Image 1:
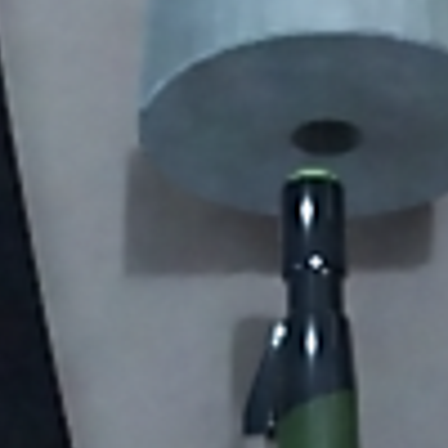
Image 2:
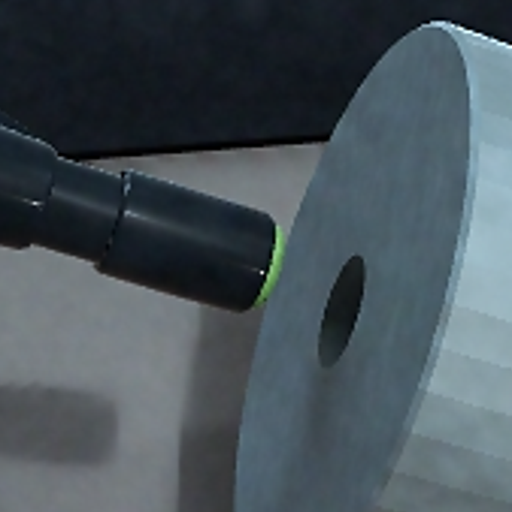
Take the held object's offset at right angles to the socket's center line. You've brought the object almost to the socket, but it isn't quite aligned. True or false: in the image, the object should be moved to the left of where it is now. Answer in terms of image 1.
False

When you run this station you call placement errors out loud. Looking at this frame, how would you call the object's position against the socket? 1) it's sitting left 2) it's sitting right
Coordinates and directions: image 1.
1
